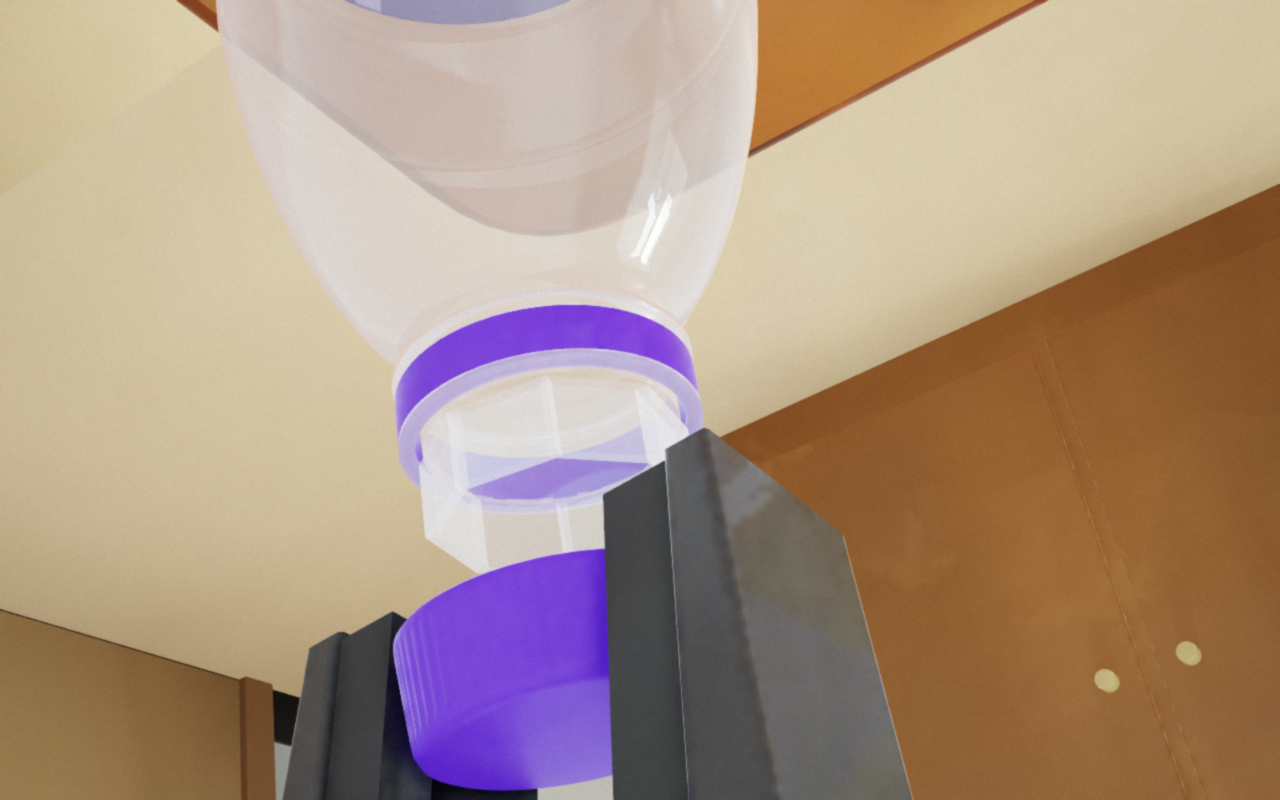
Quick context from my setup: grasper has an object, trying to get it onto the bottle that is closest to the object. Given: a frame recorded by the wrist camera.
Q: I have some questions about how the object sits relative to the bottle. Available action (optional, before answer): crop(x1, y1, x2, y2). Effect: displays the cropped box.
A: crop(250, 210, 840, 800)
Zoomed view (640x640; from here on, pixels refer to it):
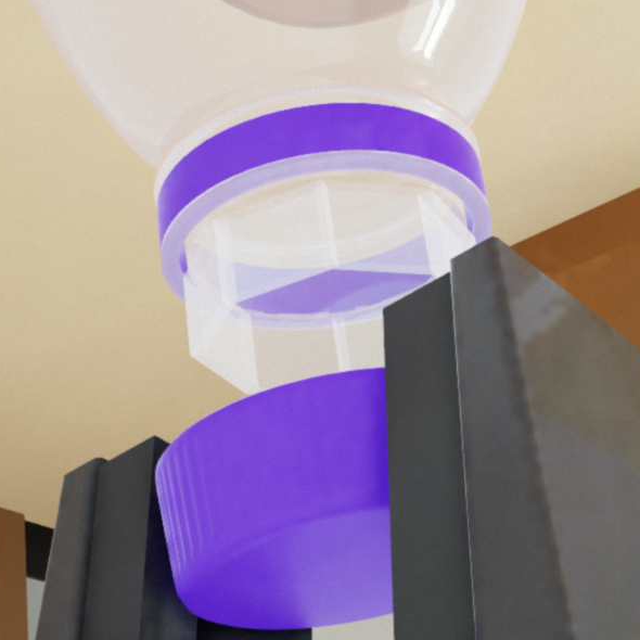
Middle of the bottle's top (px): [340, 333]
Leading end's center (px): [335, 447]
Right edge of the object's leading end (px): [510, 412]
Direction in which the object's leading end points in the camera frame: [-0.20, -0.85, 0.49]
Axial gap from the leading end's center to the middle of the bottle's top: 8.8 mm
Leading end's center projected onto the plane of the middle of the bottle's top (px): [323, 360]
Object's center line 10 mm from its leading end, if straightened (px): [349, 552]

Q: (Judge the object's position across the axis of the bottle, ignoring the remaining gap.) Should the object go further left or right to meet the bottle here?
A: right

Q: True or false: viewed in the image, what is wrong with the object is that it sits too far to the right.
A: False

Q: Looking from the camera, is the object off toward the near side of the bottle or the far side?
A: Far side

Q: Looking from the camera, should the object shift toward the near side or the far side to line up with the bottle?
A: Near side

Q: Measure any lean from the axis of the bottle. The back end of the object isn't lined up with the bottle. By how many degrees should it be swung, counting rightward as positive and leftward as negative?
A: -3°

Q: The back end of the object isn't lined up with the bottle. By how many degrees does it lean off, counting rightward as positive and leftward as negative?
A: +3°

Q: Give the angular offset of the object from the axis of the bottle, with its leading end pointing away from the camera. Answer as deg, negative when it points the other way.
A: -1

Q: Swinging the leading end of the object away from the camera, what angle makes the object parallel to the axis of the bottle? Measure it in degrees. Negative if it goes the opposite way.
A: +1
